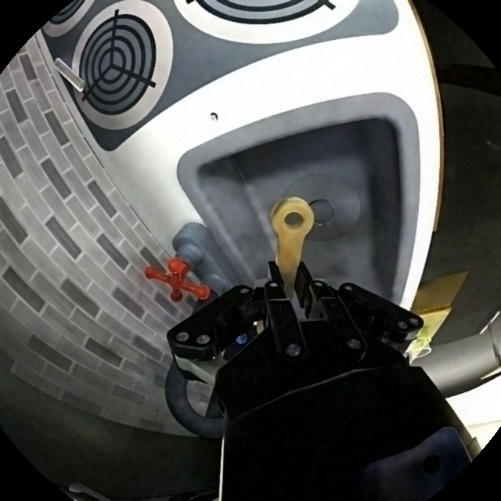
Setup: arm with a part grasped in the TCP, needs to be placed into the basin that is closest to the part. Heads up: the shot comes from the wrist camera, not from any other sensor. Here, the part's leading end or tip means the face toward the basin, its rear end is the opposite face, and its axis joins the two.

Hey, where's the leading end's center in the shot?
(285, 286)

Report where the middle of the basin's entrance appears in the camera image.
(319, 255)

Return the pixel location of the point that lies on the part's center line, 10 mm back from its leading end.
(286, 293)

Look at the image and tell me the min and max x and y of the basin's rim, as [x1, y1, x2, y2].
[187, 112, 397, 317]

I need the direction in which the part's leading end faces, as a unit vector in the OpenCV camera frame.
[-0.02, -0.51, 0.86]

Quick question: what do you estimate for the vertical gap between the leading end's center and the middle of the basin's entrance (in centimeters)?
3.02 cm

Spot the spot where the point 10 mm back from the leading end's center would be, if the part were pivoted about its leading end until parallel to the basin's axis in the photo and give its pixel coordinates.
(283, 295)

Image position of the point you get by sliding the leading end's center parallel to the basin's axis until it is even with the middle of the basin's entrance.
(288, 261)

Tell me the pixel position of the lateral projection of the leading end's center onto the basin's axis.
(319, 281)

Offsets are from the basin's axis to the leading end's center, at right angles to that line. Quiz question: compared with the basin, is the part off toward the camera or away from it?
Away from it

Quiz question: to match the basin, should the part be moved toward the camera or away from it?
Toward it

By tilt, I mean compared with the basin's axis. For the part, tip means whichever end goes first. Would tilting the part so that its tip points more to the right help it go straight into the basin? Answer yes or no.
yes

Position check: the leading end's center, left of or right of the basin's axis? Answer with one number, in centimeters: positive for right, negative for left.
-2.98

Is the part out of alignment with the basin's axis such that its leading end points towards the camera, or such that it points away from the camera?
Away

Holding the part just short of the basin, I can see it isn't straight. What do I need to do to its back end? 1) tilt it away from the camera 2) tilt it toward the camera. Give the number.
1
